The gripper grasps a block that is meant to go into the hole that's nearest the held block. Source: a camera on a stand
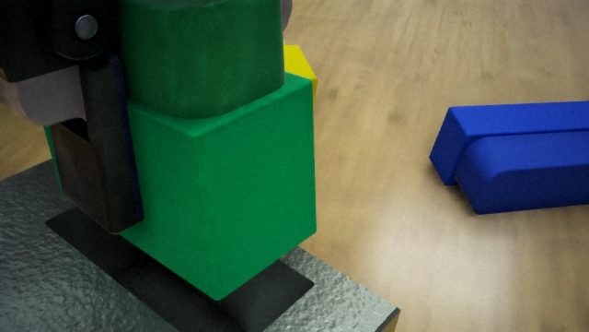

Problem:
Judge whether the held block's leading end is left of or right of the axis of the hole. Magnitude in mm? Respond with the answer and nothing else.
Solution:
right, 1.5 mm
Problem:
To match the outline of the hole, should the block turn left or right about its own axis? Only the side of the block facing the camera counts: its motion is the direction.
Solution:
right
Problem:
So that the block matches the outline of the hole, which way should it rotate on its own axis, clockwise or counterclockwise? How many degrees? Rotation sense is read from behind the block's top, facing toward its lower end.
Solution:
counterclockwise, 4 degrees
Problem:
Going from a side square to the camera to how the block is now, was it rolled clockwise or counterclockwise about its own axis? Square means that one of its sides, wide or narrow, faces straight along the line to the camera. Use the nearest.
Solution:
counterclockwise
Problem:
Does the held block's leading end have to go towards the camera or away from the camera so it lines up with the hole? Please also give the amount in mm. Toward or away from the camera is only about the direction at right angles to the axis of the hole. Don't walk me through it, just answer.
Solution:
towards, 4.4 mm
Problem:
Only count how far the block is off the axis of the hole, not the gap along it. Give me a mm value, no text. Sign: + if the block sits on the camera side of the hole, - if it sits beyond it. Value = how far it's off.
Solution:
-4.4
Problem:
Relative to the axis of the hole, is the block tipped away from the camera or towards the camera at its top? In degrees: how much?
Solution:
away, 6 degrees
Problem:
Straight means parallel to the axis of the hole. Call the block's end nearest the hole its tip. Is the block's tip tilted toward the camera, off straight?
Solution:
Yes.
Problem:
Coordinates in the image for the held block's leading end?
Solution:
(181, 212)
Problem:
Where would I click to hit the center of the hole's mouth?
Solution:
(176, 252)
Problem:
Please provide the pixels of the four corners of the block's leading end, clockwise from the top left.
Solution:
(61, 195), (157, 150), (318, 231), (217, 302)
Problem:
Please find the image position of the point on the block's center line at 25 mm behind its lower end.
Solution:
(167, 121)
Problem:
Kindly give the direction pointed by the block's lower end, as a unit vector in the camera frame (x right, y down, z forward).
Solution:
[0.04, 0.86, 0.50]
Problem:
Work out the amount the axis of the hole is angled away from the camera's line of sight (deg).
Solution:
47 degrees
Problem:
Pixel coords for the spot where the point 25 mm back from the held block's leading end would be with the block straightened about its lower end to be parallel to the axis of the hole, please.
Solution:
(181, 126)
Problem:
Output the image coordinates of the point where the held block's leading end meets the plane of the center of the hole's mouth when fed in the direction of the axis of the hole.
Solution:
(182, 240)
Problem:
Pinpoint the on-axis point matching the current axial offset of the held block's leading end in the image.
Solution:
(175, 223)
